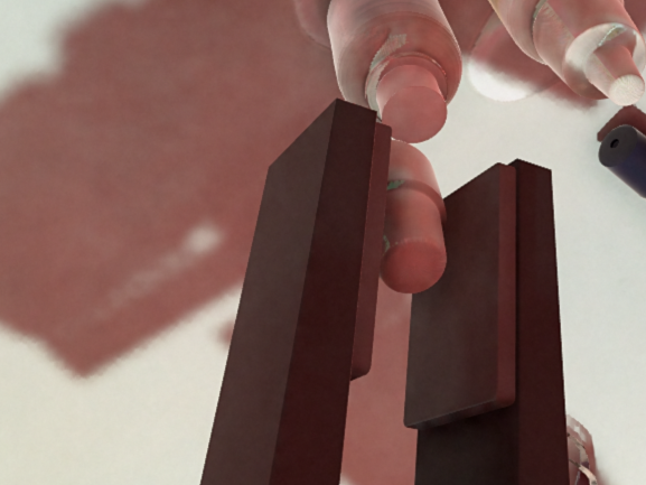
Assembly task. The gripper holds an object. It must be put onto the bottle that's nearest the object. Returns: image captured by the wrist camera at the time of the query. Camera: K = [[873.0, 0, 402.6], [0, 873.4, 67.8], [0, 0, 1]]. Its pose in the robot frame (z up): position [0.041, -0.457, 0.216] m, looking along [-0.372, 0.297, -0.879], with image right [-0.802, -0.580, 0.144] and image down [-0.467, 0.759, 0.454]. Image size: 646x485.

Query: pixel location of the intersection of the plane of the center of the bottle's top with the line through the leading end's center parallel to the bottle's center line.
[359, 91]
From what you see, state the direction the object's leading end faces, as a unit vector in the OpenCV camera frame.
[-0.24, -0.37, 0.90]
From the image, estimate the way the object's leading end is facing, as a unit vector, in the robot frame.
[0.03, 0.13, -0.99]
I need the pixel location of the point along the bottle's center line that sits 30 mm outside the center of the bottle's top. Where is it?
[439, 196]
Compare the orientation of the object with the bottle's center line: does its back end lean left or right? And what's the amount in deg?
right, 6°
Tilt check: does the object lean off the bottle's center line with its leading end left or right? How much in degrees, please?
left, 6°
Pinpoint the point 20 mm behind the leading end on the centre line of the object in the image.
[407, 252]
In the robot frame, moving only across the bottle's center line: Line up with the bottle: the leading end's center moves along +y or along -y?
-y
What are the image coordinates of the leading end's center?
[379, 188]
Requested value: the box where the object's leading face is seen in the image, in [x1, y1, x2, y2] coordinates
[323, 137, 434, 237]
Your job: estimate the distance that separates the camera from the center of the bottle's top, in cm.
18.8 cm
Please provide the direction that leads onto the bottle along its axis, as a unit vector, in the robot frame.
[0.00, 0.00, -1.00]
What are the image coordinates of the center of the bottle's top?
[414, 115]
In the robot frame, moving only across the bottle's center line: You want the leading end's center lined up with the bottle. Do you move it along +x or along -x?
-x
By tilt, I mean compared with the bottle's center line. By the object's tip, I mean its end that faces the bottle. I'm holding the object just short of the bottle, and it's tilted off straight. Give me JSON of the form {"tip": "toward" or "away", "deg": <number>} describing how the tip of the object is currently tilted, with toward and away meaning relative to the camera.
{"tip": "away", "deg": 4}
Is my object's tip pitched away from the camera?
Yes.
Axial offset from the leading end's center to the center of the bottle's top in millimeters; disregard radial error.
36 mm
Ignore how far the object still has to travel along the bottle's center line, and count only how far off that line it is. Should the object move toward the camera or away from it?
away
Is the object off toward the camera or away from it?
toward
